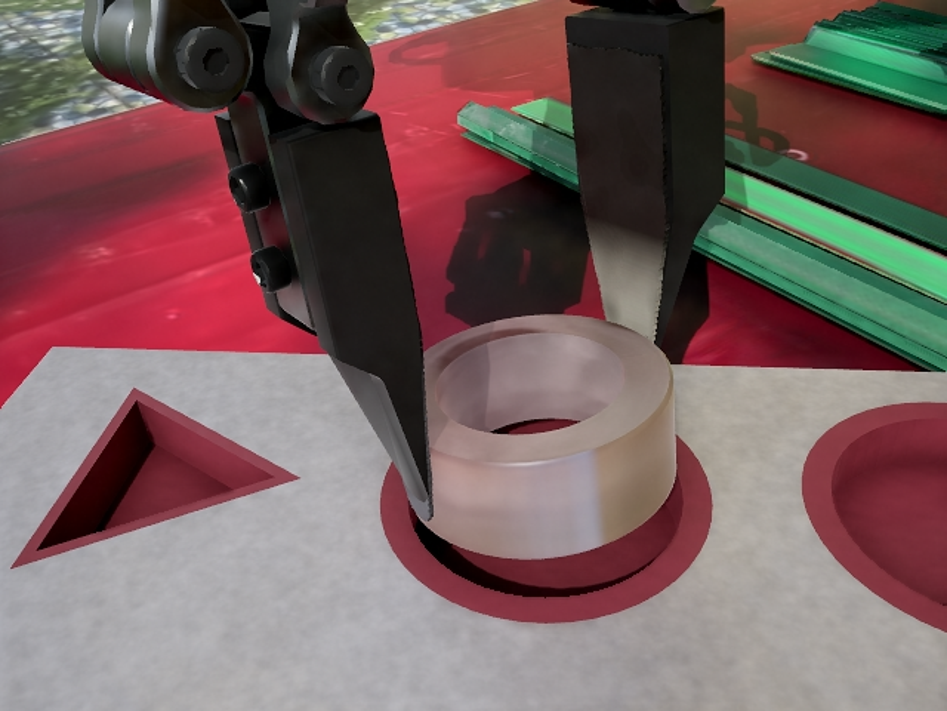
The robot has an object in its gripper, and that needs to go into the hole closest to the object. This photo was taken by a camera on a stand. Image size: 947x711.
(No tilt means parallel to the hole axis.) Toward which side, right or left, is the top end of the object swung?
left
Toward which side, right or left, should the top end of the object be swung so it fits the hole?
right
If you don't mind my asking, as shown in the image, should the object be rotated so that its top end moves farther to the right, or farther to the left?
Its top end should move 5° farther to the right.
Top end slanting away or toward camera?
away
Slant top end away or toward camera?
toward
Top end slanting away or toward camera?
away
